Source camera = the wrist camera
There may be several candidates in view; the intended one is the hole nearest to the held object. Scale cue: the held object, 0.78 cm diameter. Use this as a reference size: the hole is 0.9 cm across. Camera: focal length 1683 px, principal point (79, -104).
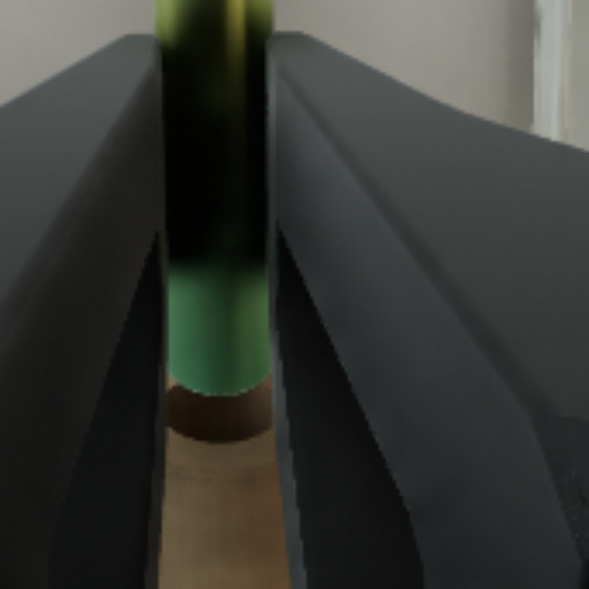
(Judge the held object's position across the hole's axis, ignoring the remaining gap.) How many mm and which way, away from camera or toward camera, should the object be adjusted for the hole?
5 mm away from the camera.

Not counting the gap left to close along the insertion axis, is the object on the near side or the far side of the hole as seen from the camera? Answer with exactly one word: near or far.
near

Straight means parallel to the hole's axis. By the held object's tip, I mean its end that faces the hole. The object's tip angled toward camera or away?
away

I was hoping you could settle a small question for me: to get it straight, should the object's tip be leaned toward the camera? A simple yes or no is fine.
Yes
